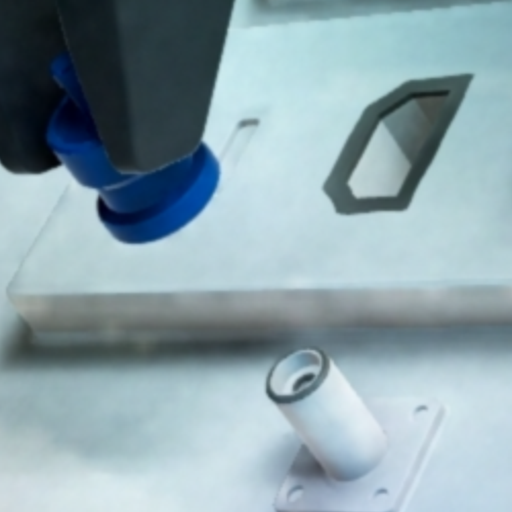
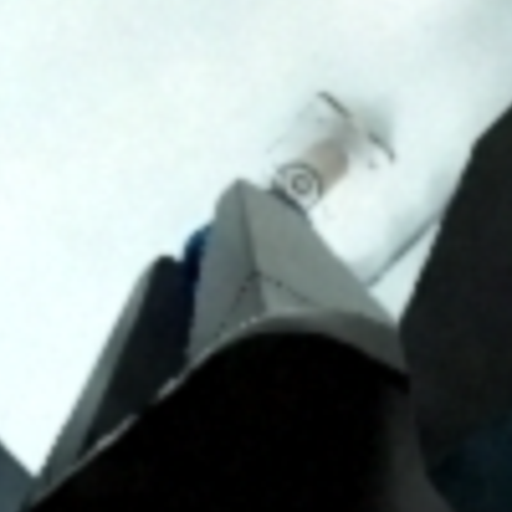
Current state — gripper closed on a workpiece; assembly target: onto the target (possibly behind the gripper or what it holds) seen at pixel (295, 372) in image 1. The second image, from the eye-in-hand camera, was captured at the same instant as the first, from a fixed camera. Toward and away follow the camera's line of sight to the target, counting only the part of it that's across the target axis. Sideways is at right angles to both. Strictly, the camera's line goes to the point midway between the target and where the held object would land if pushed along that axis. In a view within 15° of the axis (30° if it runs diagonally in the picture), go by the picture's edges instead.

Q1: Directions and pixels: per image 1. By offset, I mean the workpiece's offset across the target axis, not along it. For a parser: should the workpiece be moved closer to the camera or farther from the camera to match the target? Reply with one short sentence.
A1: It should be moved closer to the camera.
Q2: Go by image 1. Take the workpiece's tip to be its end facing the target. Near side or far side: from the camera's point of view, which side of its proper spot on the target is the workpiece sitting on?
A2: Far side
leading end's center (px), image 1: [165, 199]
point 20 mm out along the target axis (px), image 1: [210, 257]
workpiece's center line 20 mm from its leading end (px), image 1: [72, 73]
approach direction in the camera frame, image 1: [0.50, 0.67, 0.55]
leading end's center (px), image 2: [267, 236]
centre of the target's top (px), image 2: [296, 187]
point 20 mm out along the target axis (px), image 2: [249, 226]
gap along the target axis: 26.2 mm
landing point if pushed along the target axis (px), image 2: [327, 183]
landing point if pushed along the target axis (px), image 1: [278, 350]
